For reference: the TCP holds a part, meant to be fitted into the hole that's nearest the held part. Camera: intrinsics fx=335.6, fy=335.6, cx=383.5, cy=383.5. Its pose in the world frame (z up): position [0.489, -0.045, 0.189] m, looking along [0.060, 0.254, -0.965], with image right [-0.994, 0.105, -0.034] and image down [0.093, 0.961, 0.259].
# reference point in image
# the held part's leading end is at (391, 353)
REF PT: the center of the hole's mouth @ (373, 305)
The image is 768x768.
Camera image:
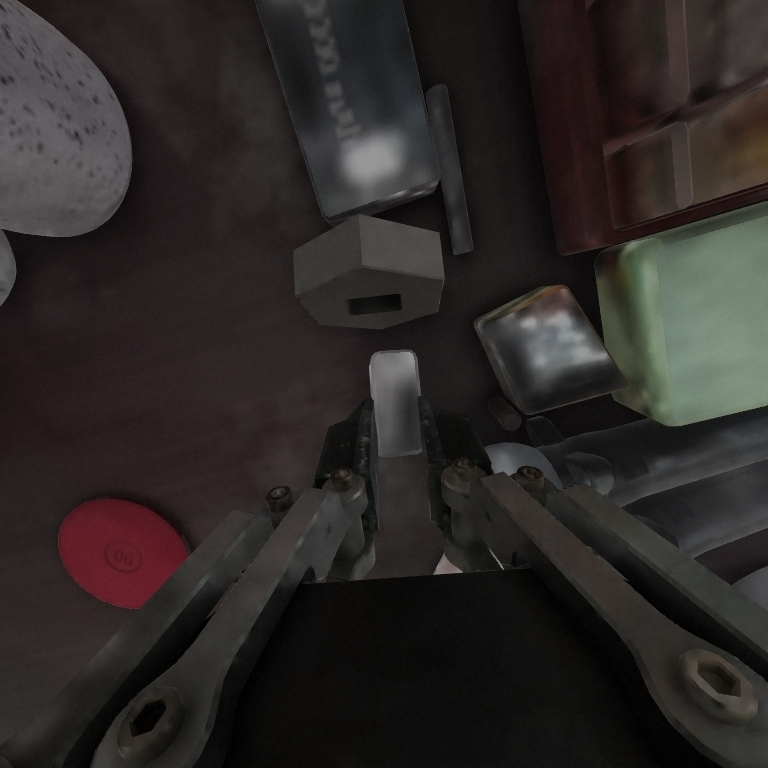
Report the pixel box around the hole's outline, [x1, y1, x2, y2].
[341, 293, 402, 315]
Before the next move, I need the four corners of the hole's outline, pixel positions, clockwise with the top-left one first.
(341, 299), (401, 293), (402, 310), (349, 315)
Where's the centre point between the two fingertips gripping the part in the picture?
(395, 401)
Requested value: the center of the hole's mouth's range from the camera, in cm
14.4 cm
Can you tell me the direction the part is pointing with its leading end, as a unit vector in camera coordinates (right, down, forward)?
[-0.08, -0.98, 0.18]
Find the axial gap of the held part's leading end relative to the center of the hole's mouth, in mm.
20.3 mm
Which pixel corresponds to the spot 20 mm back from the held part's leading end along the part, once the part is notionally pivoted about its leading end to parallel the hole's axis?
(396, 401)
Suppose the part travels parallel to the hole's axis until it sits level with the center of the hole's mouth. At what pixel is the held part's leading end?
(387, 307)
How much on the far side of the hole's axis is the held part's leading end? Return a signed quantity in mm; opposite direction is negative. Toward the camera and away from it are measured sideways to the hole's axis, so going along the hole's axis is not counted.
3.9
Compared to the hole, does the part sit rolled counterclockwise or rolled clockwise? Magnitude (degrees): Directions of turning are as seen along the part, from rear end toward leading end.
Clockwise, 10 deg
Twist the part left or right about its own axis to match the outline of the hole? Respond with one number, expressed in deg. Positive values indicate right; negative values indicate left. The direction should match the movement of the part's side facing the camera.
-10
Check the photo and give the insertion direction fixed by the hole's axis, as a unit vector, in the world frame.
[0.00, -0.91, -0.41]
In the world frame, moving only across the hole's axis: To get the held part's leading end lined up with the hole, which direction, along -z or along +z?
+z
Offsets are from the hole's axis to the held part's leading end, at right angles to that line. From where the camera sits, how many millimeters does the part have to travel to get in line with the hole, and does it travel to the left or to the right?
5.8 mm, to the left
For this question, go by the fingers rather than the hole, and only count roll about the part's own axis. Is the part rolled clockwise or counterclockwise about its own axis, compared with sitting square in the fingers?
Clockwise
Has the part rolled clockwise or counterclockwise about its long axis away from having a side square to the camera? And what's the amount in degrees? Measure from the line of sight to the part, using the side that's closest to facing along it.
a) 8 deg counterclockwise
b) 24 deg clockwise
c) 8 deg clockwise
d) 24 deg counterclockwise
c
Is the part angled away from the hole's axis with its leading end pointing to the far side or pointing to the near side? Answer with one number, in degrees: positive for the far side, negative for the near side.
1
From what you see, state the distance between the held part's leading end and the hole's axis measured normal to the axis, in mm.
7.0 mm
